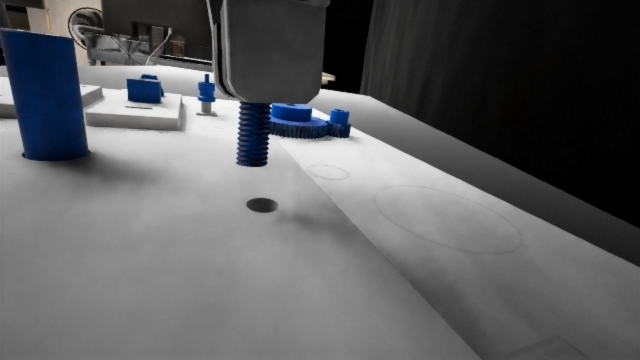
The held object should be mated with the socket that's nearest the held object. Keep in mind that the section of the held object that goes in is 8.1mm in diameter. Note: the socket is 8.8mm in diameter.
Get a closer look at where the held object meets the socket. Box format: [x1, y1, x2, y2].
[170, 80, 340, 250]
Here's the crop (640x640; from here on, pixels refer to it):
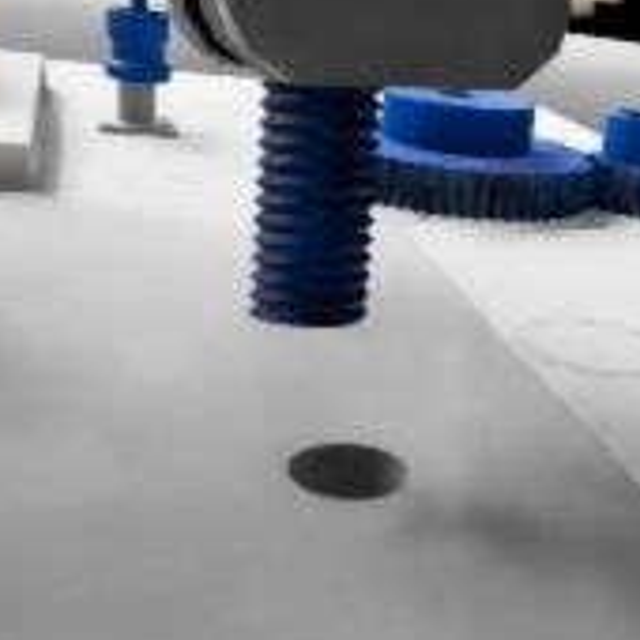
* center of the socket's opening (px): (350, 469)
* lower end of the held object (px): (308, 315)
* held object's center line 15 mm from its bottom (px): (322, 97)
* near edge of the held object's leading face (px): (305, 328)
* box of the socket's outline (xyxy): [289, 443, 411, 497]
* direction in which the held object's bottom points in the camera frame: [-0.12, 0.97, 0.23]
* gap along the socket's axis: 12.0 mm
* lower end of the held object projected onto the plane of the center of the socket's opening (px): (297, 469)
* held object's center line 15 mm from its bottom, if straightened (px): (322, 99)

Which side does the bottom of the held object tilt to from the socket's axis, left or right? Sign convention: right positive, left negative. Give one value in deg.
0

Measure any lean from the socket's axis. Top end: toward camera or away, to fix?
toward
